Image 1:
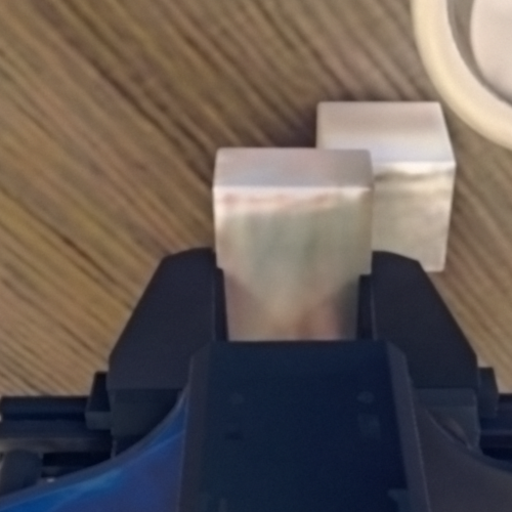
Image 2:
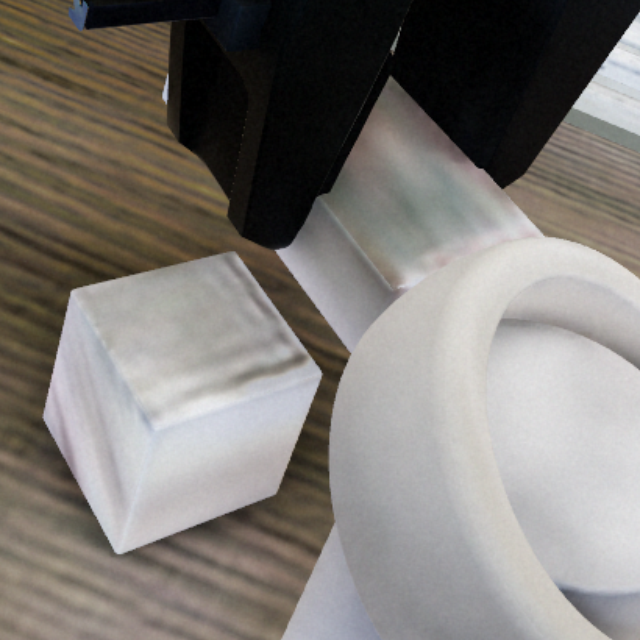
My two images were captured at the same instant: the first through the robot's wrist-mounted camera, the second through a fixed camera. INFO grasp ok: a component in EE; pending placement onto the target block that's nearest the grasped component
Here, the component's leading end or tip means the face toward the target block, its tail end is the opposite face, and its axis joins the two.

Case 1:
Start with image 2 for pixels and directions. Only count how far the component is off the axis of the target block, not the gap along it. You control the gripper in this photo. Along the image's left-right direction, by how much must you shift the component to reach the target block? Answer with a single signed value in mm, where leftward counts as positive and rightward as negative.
+13.1 mm

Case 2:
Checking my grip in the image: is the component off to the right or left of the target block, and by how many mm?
Right, 13.1 mm

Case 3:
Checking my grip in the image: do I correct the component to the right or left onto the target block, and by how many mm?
Left, 13.1 mm

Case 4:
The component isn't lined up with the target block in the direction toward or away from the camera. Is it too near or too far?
Too far

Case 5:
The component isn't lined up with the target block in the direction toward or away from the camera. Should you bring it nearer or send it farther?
Nearer
